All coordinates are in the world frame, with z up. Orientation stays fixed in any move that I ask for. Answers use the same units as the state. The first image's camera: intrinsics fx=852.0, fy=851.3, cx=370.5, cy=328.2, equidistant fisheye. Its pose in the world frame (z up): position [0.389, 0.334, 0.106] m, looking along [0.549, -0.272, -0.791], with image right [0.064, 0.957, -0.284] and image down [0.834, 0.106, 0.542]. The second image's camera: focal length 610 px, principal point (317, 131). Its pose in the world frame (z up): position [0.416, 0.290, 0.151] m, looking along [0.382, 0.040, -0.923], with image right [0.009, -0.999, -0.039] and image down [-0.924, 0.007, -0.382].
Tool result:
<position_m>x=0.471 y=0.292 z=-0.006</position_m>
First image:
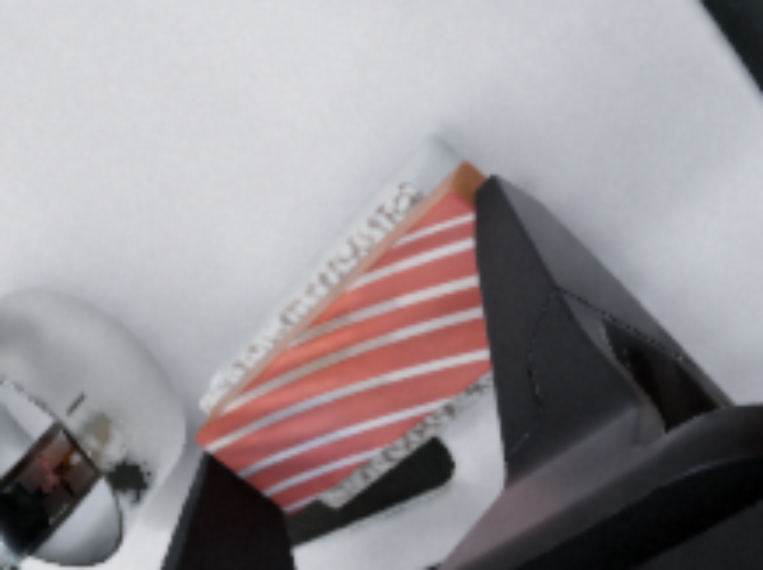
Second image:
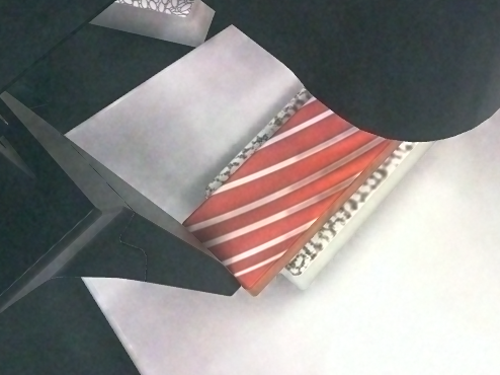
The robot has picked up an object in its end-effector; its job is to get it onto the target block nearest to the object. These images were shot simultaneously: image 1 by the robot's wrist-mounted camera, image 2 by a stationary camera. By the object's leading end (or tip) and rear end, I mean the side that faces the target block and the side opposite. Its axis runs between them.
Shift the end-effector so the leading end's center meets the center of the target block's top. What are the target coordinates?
x=0.479 y=0.288 z=-0.009
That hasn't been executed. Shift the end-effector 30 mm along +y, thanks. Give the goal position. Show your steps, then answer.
Now at x=0.471 y=0.292 z=-0.006
Move by x=0.000 y=0.030 z=0.000
x: 0.471 + 0.000 = 0.471
y: 0.292 + 0.030 = 0.322
z: -0.006 + 0.000 = -0.006
So: x=0.471 y=0.322 z=-0.006
